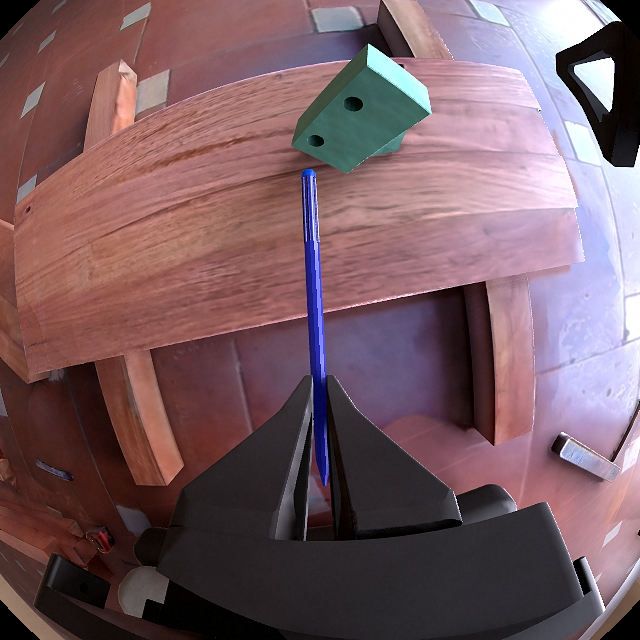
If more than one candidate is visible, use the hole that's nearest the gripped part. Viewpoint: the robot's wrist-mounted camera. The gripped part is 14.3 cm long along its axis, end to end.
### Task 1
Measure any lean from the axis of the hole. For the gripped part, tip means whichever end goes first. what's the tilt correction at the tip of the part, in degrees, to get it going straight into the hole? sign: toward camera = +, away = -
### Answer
-5°
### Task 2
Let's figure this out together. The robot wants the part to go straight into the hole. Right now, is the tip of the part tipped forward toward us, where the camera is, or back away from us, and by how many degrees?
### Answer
Forward toward us, 5 degrees.
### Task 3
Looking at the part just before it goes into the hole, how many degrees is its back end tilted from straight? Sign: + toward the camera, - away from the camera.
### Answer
-5°
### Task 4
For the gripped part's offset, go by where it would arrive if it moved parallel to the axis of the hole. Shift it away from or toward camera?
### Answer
Away
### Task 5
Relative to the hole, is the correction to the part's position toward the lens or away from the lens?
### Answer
Away from the lens
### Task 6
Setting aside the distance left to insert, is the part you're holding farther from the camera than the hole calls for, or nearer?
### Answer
Nearer
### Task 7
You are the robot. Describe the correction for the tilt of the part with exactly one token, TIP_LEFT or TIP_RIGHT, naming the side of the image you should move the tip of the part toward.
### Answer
TIP_RIGHT
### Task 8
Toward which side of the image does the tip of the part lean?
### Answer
Left
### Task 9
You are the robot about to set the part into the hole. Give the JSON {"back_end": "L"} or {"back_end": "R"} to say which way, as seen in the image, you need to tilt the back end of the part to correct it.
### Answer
{"back_end": "L"}
